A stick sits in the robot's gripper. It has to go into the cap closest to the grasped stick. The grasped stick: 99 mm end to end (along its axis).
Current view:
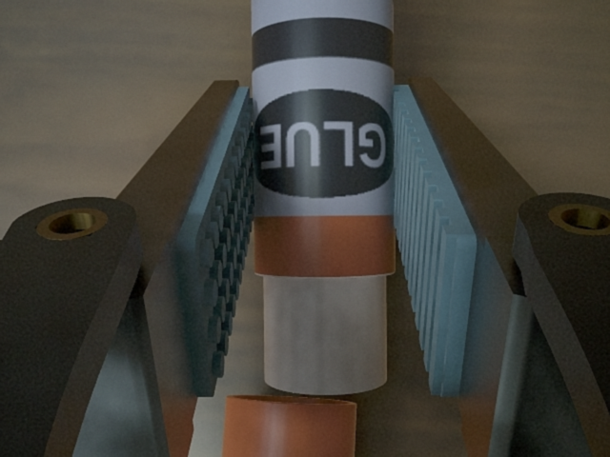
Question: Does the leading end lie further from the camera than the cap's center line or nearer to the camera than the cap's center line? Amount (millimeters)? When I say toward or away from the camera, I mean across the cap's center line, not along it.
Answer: Hard to tell from this view: probably between 12.0 mm nearer and 3.0 mm further. I'd look again from closer, or from another side.
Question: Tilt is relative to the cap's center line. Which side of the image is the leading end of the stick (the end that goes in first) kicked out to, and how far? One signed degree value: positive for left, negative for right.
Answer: -3.5°
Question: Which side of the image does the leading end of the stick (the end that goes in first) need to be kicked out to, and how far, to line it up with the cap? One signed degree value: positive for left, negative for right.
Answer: 3.5°
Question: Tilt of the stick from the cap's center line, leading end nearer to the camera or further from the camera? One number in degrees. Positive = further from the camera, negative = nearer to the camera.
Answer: 13.2
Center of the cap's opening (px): x=291, y=399
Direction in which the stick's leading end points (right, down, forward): [0.01, 1.00, 0.02]
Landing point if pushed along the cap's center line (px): x=324, y=403
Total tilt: 13.7°
